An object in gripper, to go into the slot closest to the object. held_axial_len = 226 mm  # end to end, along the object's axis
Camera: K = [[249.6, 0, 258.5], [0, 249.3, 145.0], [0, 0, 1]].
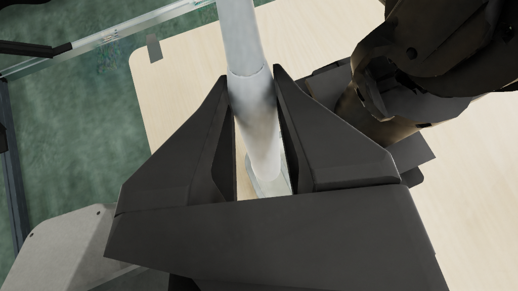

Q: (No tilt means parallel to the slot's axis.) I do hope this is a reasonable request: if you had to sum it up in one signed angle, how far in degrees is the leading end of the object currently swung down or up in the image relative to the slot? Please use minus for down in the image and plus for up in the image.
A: -9°
